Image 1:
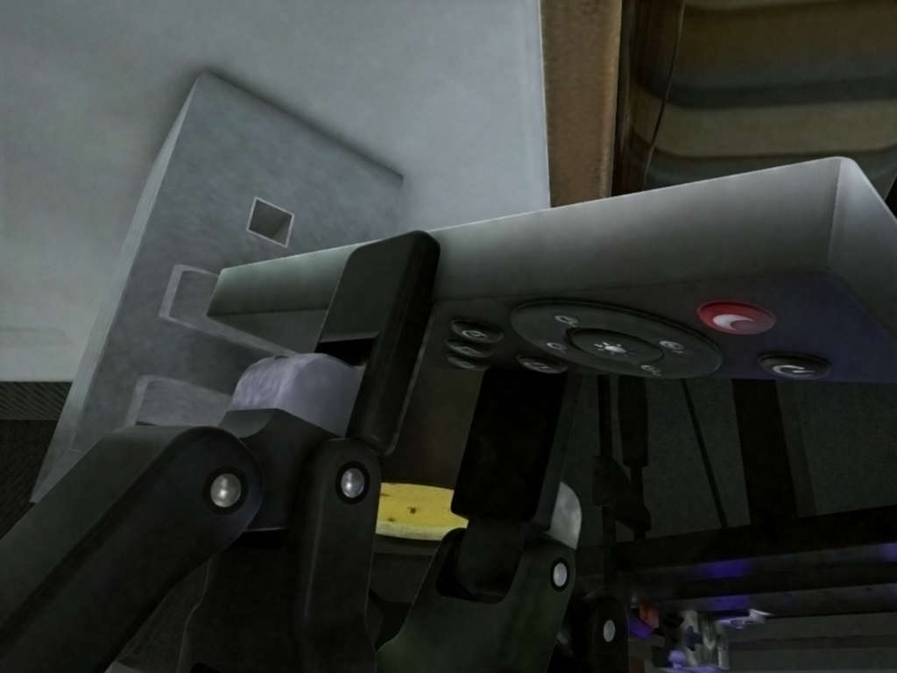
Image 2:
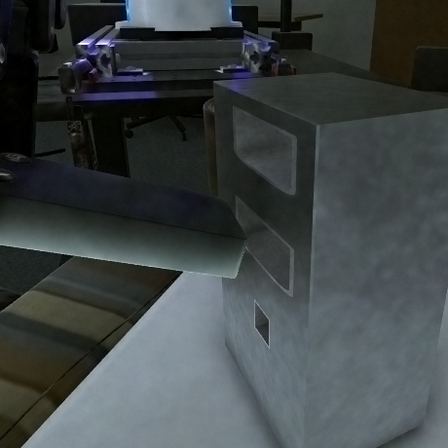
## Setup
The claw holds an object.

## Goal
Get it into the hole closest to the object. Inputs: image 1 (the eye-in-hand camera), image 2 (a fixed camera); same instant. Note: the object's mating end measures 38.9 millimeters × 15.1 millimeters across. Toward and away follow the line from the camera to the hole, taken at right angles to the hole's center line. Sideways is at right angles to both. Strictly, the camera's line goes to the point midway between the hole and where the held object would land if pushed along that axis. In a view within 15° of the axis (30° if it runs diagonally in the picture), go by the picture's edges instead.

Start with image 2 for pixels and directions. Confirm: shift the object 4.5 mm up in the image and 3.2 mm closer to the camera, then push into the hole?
Not yet. That move goes the wrong way. Tilt the object's tail end 22° down in the image, pivoting on its leading end. Roll it 2° clockwise, as seen from its tail end. Shift the object 4.5 mm down in the image and 3.2 mm closer to the camera. Then push it straight in.

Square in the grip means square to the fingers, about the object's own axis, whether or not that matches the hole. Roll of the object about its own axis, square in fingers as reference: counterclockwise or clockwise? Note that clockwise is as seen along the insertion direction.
counterclockwise
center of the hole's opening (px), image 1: [248, 316]
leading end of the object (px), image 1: [276, 316]
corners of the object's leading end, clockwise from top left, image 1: [221, 263], [340, 316], [325, 364], [203, 316]
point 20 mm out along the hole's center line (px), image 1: [276, 285]
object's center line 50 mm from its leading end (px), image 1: [386, 309]
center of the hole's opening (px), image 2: [261, 243]
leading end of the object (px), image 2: [230, 236]
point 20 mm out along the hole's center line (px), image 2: [205, 256]
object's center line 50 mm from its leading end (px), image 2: [74, 208]
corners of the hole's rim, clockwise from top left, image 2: [237, 199], [290, 248], [289, 295], [238, 238]
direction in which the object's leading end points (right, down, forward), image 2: [0.92, 0.21, 0.34]
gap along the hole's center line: 9.2 mm
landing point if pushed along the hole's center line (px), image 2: [254, 230]
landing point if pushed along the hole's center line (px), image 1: [263, 329]

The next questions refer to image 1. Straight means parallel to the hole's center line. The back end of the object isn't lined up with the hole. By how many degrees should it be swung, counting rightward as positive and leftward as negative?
-18°

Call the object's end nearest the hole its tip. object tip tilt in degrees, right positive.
-18
